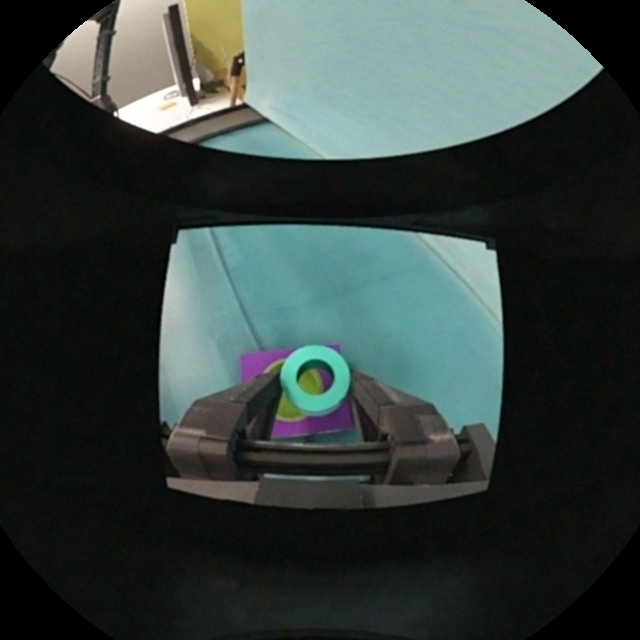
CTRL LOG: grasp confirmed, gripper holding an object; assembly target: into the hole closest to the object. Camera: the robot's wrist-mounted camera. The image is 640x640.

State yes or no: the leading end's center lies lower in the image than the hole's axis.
yes
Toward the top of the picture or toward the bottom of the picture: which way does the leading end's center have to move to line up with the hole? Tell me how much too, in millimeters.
1.4 mm up
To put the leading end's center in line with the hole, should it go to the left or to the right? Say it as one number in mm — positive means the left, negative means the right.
19.6
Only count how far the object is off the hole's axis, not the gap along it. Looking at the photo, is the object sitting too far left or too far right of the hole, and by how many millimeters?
Too far right, 19.6 mm
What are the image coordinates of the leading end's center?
(315, 385)
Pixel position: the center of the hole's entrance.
(290, 388)
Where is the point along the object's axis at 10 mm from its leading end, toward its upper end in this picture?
(315, 380)
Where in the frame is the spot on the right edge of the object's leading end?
(347, 385)
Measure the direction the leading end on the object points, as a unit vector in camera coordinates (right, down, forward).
[-0.01, 0.50, 0.86]
